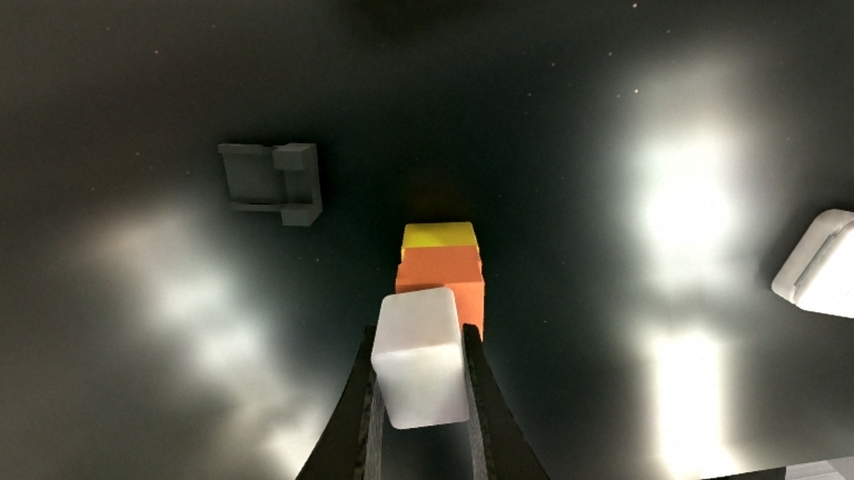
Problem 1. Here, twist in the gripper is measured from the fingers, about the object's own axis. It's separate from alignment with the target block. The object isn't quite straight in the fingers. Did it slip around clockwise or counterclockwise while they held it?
It slipped around counterclockwise, 9 degrees.
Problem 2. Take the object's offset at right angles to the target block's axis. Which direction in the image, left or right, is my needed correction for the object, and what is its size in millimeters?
Right, 6.4 mm
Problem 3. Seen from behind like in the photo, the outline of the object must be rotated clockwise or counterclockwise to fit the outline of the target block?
clockwise
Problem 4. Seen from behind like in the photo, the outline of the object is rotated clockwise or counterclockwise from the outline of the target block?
counterclockwise
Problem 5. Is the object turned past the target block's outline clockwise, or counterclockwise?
counterclockwise
